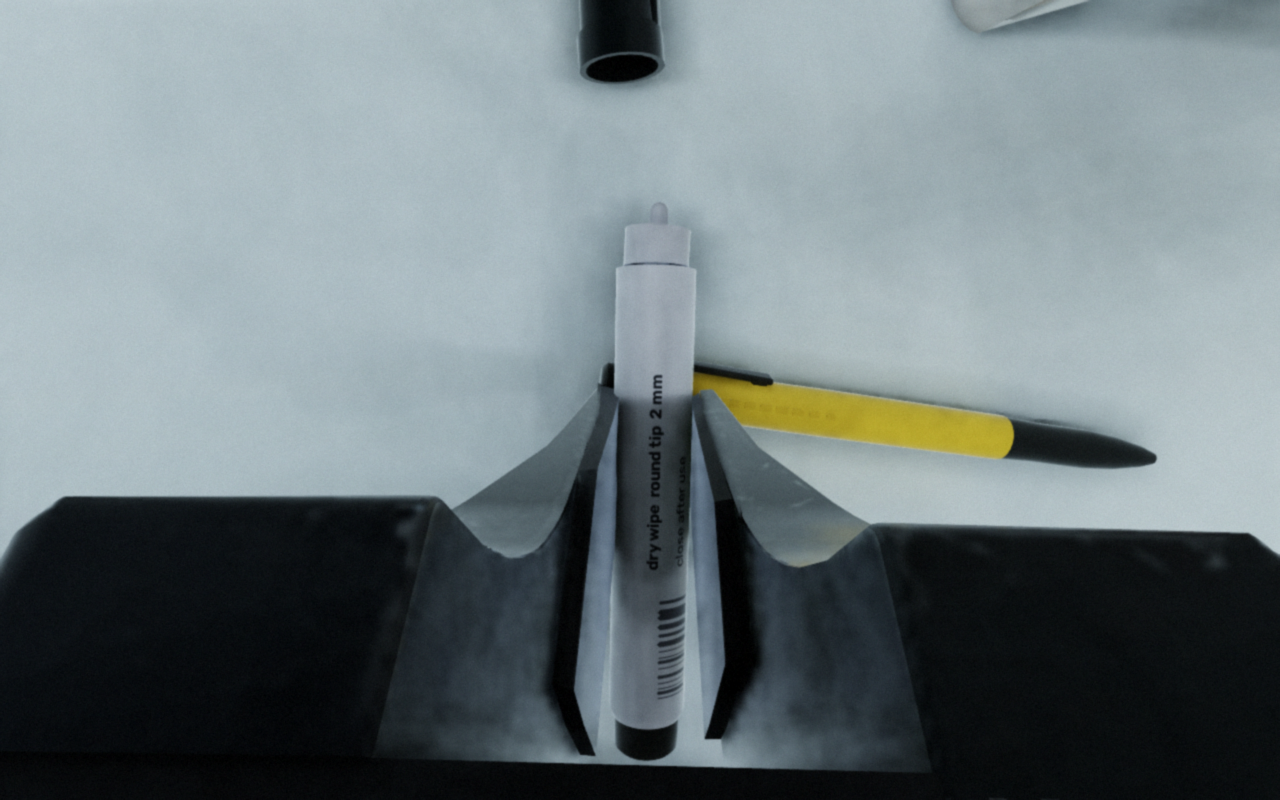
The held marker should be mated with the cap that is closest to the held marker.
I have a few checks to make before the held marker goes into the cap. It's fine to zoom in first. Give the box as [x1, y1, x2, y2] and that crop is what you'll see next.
[400, 0, 920, 520]
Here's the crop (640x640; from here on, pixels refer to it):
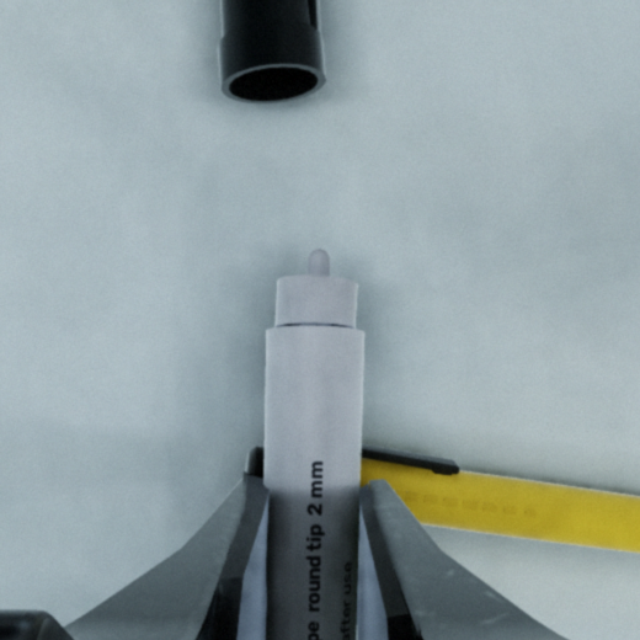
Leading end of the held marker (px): [319, 248]
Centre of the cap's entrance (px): [273, 84]
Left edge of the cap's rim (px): [229, 89]
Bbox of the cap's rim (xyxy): [229, 67, 318, 101]
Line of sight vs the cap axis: 70°
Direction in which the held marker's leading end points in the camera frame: [0.02, -1.00, -0.06]
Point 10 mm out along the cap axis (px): [279, 150]
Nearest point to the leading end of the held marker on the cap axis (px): [288, 253]
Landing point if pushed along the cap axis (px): [304, 77]
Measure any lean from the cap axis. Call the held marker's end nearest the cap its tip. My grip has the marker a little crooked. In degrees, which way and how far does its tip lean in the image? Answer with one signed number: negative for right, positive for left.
-6°
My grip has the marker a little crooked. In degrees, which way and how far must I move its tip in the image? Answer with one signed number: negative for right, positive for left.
6°
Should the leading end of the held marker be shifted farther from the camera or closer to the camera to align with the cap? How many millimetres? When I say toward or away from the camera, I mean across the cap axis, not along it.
2 mm farther
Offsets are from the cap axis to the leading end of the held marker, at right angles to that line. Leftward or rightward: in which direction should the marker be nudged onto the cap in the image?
Leftward
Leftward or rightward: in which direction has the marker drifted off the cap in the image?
Rightward
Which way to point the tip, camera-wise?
Toward the camera.
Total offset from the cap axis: 5 mm
